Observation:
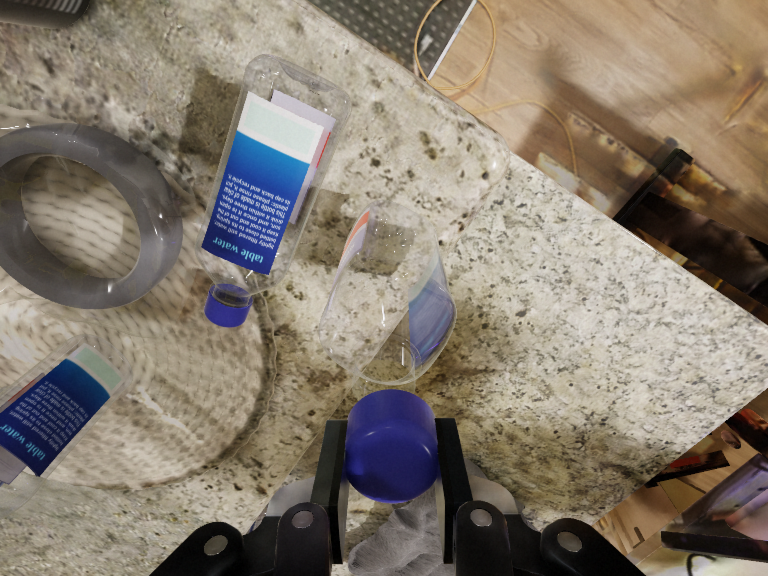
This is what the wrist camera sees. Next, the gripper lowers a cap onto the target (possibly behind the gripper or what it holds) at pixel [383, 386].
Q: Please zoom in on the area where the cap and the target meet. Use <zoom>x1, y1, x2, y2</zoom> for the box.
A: <zoom>260, 310, 480, 530</zoom>
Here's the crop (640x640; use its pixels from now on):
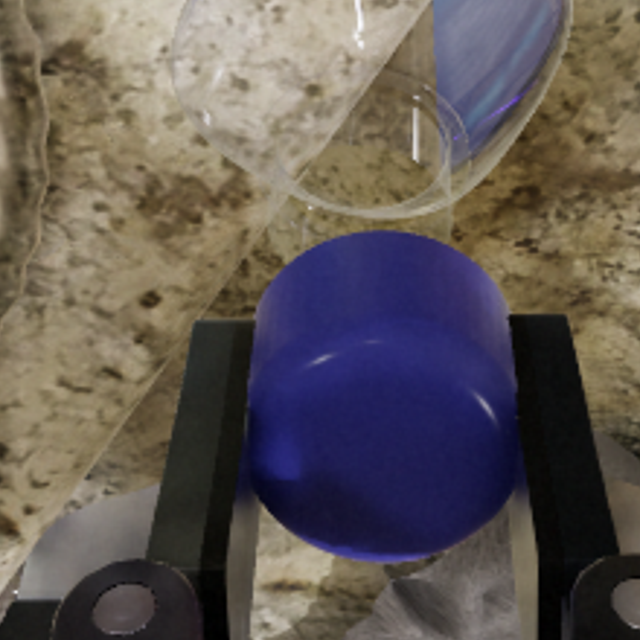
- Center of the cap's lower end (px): (382, 344)
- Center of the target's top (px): (359, 222)
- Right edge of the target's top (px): (453, 226)
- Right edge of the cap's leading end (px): (515, 349)
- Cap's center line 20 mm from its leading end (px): (382, 464)
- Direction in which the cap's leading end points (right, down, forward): [0.02, -0.31, 0.95]
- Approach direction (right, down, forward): [0.03, -0.43, 0.90]
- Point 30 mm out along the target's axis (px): (350, 388)
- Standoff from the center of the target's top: 25.0 mm
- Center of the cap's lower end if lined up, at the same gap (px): (352, 356)
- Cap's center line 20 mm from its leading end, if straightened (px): (380, 484)
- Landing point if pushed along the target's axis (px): (385, 211)
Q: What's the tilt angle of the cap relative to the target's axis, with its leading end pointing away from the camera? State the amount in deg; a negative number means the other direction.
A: 8
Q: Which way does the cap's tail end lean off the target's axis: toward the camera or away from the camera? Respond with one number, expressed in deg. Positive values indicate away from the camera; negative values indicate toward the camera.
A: -8
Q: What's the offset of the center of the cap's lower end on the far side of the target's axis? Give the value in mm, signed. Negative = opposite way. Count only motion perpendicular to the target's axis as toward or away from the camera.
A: -2.0
